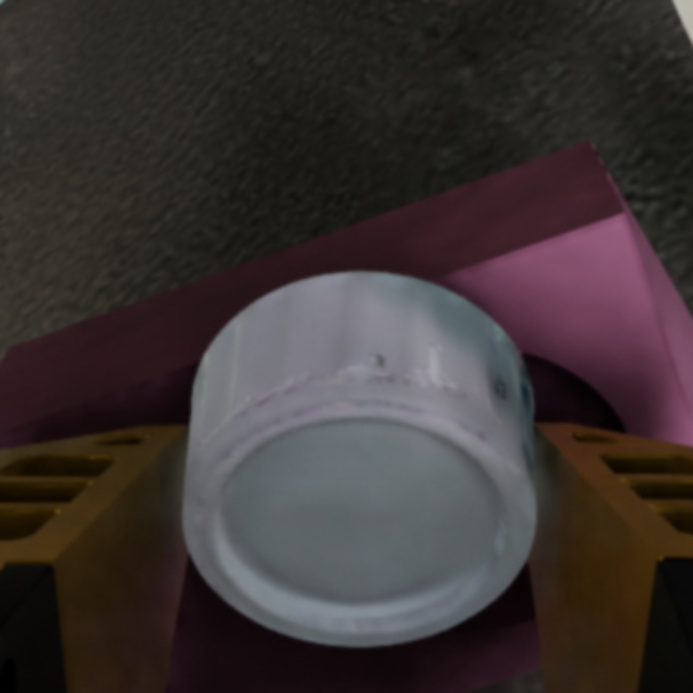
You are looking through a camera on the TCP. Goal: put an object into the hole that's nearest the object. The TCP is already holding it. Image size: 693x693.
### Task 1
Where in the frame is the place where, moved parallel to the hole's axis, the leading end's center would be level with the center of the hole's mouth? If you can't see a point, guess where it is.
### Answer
(365, 385)
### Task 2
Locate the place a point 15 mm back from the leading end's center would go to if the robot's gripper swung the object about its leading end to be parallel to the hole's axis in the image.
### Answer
(361, 472)
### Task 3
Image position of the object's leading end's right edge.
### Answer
(533, 403)
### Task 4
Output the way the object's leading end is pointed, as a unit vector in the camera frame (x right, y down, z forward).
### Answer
[-0.03, -0.53, 0.85]
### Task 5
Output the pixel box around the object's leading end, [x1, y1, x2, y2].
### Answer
[193, 268, 532, 532]
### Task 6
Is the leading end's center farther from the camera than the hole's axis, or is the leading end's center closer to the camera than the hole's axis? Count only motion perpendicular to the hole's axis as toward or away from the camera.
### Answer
Closer
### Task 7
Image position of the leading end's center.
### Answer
(364, 410)
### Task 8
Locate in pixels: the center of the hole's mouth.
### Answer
(470, 496)
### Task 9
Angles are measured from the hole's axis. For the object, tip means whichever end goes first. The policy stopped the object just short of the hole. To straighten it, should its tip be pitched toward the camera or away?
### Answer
Its tip should be pitched away from the camera.
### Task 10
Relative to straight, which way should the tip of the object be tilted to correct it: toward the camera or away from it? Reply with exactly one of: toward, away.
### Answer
away
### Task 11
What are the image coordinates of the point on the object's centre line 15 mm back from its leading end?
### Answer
(361, 487)
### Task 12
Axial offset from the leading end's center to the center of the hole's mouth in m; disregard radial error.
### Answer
0.0068 m
